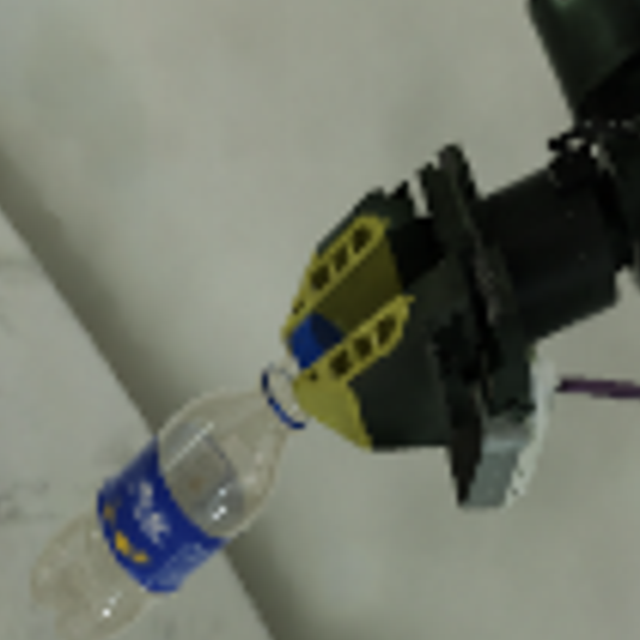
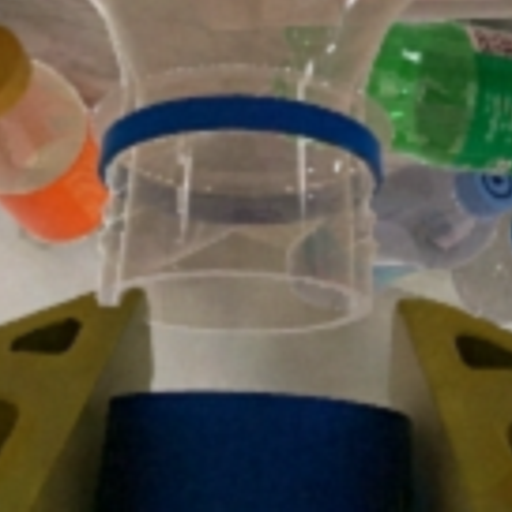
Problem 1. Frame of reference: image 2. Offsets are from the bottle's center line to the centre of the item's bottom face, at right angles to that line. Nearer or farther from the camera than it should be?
farther
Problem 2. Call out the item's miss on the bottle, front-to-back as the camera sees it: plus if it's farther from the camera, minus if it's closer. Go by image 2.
+4.9 mm
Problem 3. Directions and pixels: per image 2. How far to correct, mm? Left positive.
2.0 mm
